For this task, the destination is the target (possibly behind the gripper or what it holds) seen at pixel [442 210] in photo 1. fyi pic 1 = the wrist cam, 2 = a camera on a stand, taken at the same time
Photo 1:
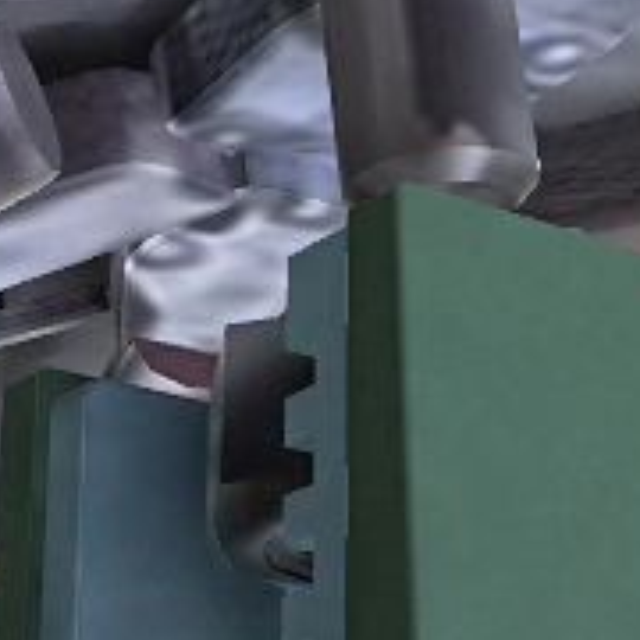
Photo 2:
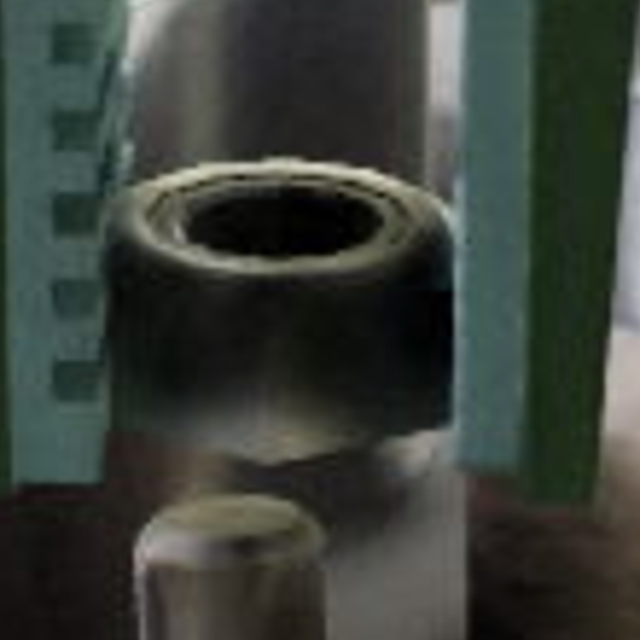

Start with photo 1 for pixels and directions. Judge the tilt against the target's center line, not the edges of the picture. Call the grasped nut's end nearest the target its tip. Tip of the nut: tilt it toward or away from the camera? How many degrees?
Toward, 2°
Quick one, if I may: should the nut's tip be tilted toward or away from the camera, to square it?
Toward
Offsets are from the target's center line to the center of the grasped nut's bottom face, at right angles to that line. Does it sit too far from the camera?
Yes.
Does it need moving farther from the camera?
No.
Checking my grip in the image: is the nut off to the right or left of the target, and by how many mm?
Left, 2.6 mm
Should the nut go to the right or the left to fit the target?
It should go to the right.
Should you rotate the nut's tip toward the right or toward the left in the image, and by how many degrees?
Toward the left, 7°
